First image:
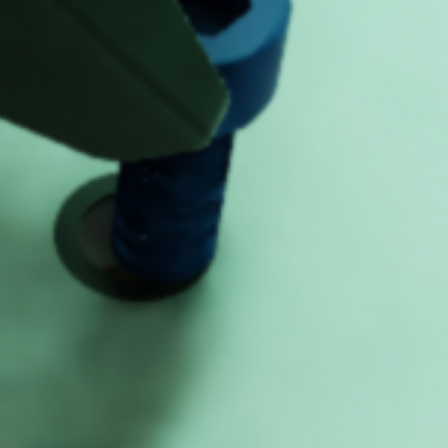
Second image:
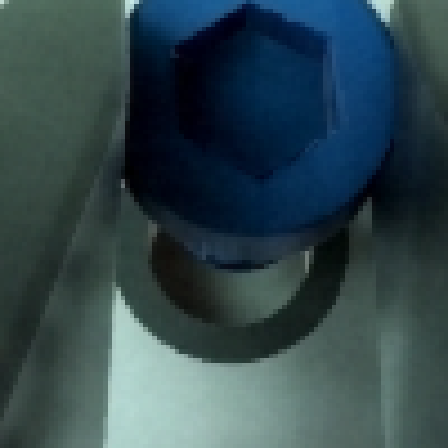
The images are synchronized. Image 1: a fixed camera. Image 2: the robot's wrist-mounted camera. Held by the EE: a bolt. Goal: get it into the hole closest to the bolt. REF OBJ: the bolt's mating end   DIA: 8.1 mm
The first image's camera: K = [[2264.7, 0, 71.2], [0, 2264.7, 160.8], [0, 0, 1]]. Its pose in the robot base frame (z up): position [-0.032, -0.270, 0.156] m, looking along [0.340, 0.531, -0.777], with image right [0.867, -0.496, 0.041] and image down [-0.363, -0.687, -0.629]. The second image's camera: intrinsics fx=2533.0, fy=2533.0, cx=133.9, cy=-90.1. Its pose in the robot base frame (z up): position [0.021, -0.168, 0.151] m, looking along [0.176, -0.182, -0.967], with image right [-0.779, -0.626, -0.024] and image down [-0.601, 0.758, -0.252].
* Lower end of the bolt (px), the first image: [162, 242]
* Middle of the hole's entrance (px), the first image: [135, 234]
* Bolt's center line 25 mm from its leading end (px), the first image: [194, 27]
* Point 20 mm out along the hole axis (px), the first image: [153, 64]
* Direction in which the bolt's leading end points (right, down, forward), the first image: [-0.05, 0.62, 0.78]
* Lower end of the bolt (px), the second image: [239, 195]
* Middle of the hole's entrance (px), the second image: [229, 242]
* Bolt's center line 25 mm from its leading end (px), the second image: [252, 103]
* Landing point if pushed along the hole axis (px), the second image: [239, 197]
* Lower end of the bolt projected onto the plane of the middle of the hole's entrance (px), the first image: [161, 249]
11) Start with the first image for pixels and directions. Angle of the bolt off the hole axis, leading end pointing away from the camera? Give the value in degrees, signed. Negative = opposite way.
+1
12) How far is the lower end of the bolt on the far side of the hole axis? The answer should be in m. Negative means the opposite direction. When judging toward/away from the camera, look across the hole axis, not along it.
-0.0012
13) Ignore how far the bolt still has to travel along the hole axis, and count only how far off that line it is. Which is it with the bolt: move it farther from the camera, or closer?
Move it farther from the camera, 1.2 mm.
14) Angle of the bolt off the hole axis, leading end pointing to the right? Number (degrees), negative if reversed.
-1
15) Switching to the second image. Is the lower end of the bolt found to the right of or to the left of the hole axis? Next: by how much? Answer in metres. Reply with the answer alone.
Right, 0.0006 m
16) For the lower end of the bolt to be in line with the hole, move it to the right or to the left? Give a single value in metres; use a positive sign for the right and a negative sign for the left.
-0.0006
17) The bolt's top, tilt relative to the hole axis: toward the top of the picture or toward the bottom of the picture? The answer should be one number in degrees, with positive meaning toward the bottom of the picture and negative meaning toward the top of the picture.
-1
